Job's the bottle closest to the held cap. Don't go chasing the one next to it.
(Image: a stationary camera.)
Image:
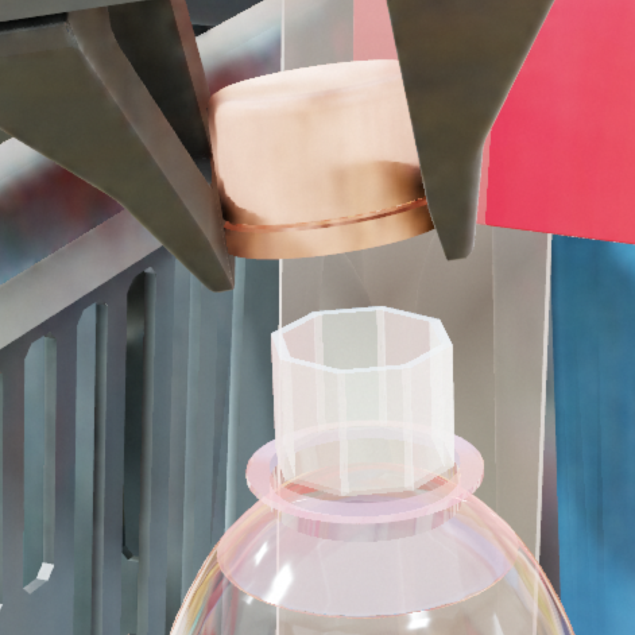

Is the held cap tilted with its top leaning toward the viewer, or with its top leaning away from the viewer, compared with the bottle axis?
Away
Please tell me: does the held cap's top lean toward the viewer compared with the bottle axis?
No
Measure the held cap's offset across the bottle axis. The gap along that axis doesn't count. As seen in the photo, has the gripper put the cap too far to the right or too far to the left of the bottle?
It has put it too far to the left.
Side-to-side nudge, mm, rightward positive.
3 mm
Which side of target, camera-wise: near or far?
Far.
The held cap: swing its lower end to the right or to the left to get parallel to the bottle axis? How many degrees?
Left, 7°
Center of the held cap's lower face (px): [337, 232]
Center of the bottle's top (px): [361, 339]
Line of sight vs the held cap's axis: 80°
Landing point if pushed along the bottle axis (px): [339, 321]
